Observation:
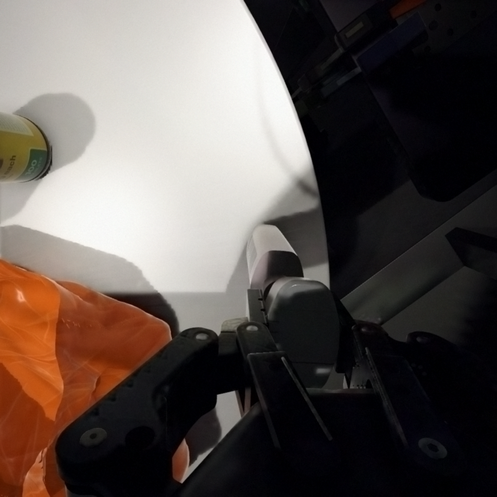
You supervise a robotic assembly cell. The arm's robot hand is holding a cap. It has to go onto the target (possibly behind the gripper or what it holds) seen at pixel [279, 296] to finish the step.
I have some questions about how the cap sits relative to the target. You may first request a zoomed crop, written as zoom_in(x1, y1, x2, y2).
zoom_in(240, 240, 400, 400)
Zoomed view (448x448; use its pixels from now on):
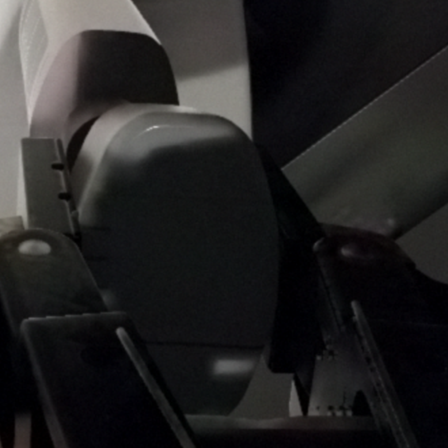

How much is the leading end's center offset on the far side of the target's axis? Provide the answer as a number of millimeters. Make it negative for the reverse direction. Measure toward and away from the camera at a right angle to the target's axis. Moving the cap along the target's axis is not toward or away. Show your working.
Leading end at (150, 241), target at (112, 157)
Gap along the axis ≈ 29.4 mm
Pushed straight on, it lands at (126, 173)
Its miss has a component of 19.6 px further from the camera
Scale that way ≈ 4.84 px/mm
Offset = 19.6 / 4.84 = 4.0 mm
Answer: 4.0

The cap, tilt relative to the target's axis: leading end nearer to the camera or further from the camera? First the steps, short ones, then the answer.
Leading end at (150, 241)
20 mm back along its center line: (176, 271)
If it were straight, that would be at (172, 302)
The difference has a component of 26.9 px nearer to the camera
At about 6.32 px/mm, that's 26.9 / 6.32 = 4.3 mm
Its rear end leans asin(4.3 / 20) = 12° that way, so its leading end points further from the camera
Answer: Further

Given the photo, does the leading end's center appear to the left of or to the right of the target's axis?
Right

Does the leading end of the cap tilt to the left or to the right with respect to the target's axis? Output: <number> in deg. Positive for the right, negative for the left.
-6

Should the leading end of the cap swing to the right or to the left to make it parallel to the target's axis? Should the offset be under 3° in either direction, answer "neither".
Right

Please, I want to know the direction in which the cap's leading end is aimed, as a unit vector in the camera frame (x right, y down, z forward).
[-0.06, 0.01, 1.00]

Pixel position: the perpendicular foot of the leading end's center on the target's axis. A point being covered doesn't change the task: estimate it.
(133, 222)
